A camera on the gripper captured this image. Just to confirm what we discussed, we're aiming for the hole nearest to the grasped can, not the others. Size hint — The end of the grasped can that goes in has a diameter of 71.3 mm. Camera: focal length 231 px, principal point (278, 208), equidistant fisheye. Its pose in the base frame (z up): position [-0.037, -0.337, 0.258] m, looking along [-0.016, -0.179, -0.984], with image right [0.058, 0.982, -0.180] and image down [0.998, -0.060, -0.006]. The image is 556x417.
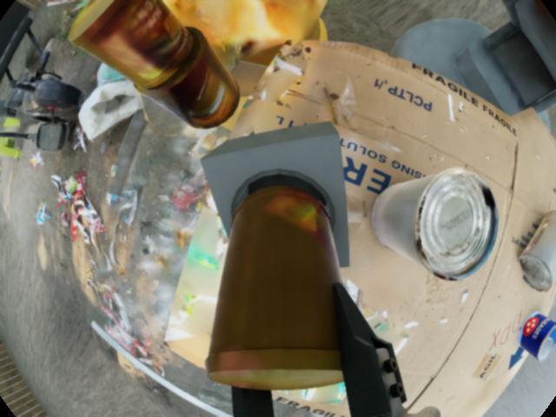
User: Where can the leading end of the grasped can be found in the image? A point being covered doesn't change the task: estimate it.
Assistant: (281, 225)
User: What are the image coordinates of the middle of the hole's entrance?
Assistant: (282, 219)
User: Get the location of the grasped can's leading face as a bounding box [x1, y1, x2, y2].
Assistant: [233, 185, 328, 256]
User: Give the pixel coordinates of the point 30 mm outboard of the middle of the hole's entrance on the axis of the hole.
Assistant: (277, 244)
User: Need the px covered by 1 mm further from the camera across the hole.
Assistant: 1.1
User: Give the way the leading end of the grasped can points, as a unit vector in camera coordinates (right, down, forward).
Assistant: [0.00, -0.62, 0.78]
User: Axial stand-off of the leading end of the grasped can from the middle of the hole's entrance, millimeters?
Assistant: 8 mm
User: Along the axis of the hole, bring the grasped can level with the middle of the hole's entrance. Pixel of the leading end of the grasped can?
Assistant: (282, 220)
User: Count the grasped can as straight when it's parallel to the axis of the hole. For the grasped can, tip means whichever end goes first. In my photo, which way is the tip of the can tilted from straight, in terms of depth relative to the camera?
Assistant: Toward the camera
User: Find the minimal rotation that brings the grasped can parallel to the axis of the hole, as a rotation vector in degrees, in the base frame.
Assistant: [5, -10, -3]
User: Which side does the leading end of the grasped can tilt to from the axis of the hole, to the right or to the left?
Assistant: Left
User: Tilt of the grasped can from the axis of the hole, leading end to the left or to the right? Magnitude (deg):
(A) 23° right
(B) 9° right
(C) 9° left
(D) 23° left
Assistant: C
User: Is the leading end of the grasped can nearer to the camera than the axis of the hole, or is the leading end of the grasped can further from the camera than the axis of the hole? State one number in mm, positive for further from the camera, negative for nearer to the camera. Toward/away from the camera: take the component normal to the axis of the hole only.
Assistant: 0
